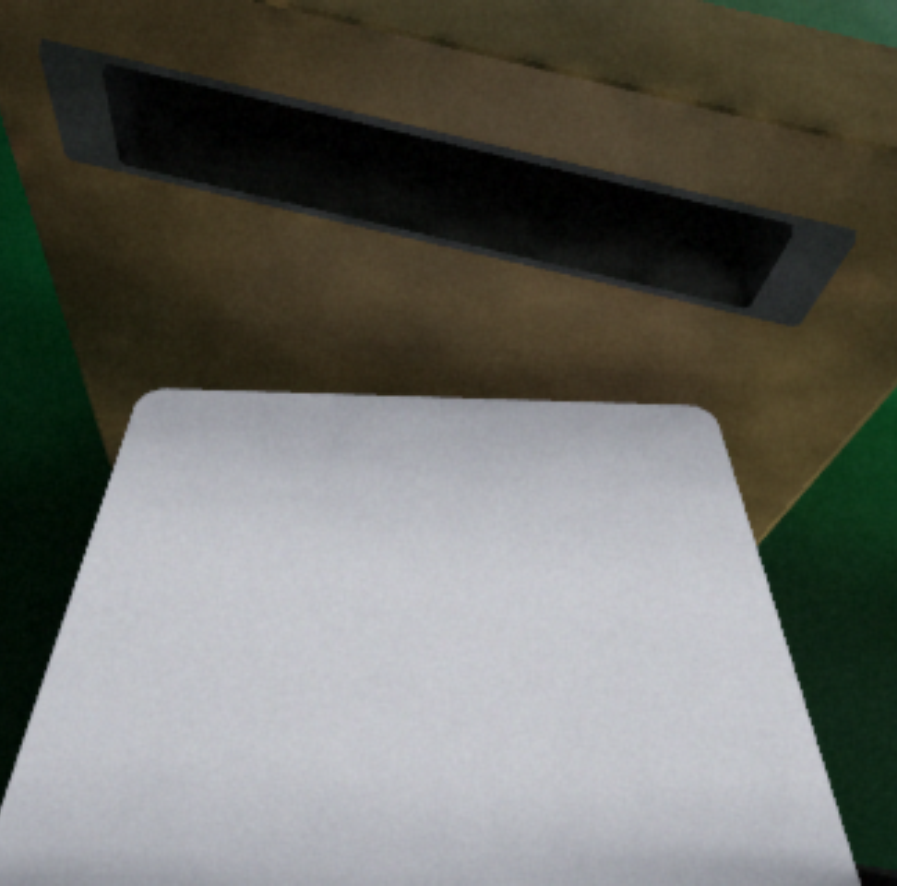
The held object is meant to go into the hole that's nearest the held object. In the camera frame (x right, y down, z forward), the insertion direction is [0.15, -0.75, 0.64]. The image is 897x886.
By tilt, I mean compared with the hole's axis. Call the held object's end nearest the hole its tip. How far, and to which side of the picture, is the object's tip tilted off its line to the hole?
10° to the left
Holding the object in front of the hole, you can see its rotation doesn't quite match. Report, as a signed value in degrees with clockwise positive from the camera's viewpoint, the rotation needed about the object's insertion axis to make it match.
+5 degrees
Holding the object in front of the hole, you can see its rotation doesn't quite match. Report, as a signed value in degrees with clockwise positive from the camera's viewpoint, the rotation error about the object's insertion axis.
-5 degrees
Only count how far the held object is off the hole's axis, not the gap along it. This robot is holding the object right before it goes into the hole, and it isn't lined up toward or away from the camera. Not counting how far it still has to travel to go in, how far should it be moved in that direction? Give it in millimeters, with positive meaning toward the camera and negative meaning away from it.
+26.0 mm
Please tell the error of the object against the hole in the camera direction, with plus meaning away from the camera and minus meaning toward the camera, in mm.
+26.0 mm
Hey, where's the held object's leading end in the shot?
(432, 420)
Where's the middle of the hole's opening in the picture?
(445, 193)
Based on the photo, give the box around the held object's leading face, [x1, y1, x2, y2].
[144, 384, 709, 452]
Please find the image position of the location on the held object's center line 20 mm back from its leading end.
(431, 564)
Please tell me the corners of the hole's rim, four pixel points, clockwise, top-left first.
(100, 61), (798, 225), (748, 309), (120, 164)
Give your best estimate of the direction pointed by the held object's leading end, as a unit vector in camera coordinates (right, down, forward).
[-0.02, -0.77, 0.63]
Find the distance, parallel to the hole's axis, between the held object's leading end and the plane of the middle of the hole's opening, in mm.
7.4 mm
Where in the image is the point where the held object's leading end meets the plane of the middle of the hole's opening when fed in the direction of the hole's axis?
(442, 378)
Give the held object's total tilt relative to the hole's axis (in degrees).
10
